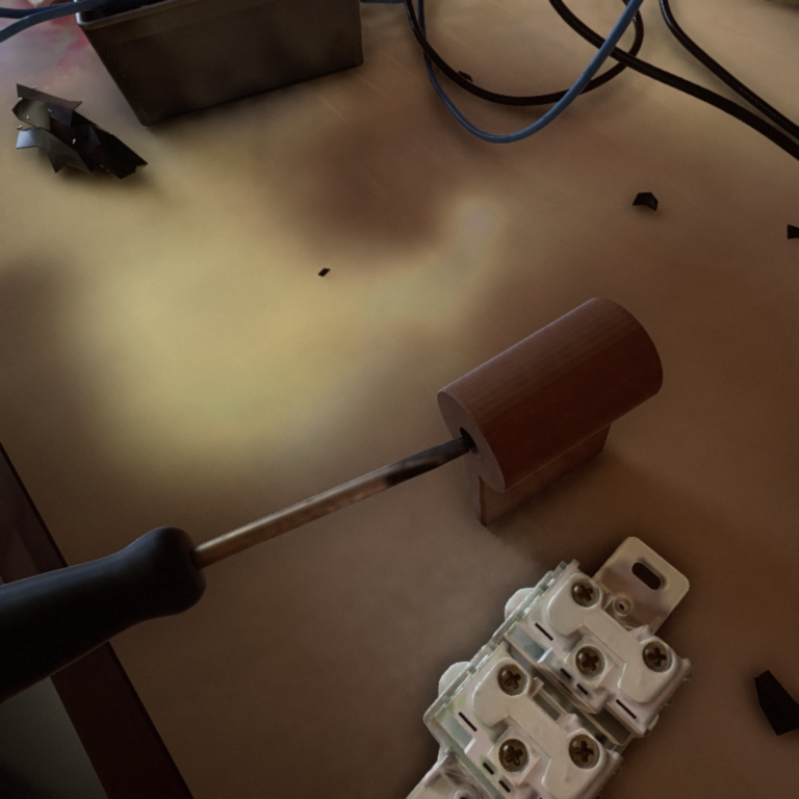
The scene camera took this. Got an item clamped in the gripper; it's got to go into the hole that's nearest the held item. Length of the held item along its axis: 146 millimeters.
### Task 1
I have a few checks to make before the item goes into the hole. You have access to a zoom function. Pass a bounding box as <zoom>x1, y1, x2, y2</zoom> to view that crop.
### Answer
<zoom>330, 380, 530, 580</zoom>
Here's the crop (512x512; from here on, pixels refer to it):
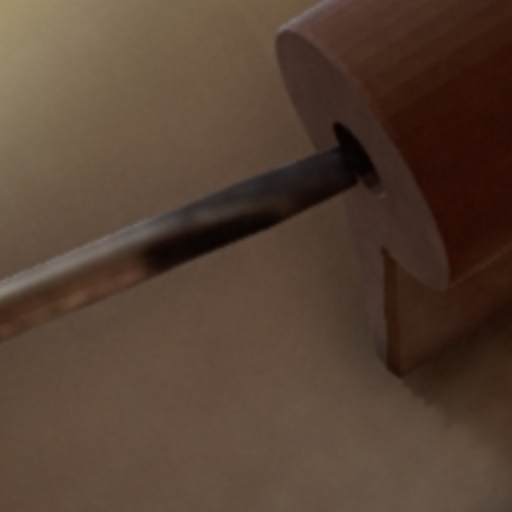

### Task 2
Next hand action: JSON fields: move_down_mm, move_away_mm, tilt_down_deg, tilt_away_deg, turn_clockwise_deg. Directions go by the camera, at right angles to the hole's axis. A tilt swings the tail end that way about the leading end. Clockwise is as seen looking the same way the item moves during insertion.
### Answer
{"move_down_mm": 0.1, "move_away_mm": 0.4, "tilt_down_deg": 9, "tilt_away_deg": 0, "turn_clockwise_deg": 0}

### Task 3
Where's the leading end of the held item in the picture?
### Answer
(349, 164)

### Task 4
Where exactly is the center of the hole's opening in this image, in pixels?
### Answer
(358, 159)

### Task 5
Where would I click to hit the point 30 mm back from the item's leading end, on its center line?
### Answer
(30, 300)

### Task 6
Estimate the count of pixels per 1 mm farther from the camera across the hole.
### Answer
2.6

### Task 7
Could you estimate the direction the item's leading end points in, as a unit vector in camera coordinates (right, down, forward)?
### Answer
[0.92, -0.37, 0.14]

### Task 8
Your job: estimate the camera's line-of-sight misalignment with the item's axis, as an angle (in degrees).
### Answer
78°

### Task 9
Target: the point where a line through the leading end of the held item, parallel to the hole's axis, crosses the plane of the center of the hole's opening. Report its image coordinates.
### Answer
(358, 158)

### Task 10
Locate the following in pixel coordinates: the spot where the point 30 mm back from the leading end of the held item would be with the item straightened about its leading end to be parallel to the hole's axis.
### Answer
(54, 348)
